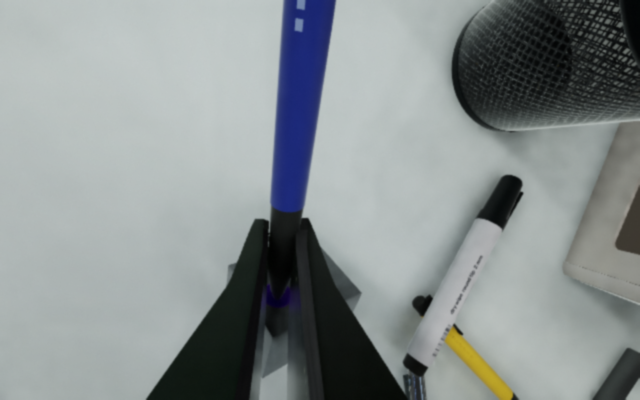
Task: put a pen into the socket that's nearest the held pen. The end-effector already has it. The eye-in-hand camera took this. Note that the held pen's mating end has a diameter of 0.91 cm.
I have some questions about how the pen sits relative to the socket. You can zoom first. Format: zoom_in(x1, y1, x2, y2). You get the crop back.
zoom_in(210, 210, 330, 330)
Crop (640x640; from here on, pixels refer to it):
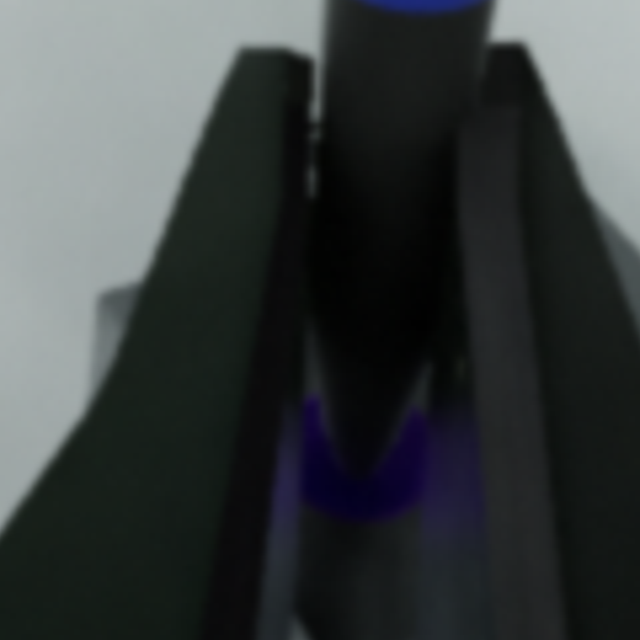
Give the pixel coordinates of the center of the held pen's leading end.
(358, 464)
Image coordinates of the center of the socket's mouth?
(359, 451)
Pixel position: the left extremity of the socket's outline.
(284, 435)
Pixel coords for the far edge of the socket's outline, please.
(373, 393)
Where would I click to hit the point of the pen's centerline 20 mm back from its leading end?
(381, 256)
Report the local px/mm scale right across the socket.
14.3
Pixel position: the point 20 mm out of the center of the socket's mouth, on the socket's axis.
(406, 251)
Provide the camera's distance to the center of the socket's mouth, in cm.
12.3 cm
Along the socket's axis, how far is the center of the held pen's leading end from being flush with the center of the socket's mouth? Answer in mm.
1 mm
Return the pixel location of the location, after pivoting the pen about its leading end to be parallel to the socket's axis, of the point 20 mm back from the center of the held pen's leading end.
(407, 262)
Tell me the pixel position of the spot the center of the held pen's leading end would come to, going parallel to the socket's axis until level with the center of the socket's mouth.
(357, 470)
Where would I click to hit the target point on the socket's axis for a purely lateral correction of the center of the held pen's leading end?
(360, 445)
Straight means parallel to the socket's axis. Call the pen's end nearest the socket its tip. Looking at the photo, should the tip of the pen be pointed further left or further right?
It should be pointed further left.
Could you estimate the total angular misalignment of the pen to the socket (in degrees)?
5
